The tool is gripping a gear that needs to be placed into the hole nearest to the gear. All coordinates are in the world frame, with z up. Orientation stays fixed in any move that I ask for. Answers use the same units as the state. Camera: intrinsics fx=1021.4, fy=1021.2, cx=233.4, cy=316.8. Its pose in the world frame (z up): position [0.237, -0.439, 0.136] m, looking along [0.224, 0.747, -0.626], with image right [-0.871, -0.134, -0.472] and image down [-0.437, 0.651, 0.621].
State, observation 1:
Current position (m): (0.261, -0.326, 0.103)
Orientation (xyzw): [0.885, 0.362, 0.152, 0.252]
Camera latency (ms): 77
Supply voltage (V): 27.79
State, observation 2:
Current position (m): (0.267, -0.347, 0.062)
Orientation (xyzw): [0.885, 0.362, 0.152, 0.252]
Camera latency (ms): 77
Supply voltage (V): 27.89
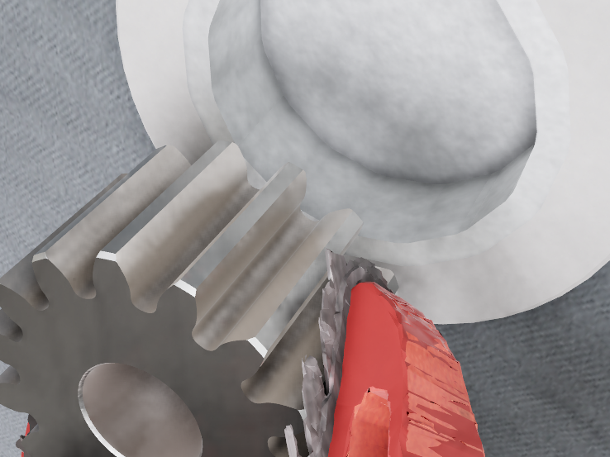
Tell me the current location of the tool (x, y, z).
(0.267, -0.347, 0.062)
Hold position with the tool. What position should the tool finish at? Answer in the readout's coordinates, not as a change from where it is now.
(0.267, -0.347, 0.062)
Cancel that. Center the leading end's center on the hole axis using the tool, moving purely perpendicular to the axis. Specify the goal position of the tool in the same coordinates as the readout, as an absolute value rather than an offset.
(0.265, -0.365, 0.062)
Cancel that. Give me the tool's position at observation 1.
(0.261, -0.326, 0.103)
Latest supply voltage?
27.89 V
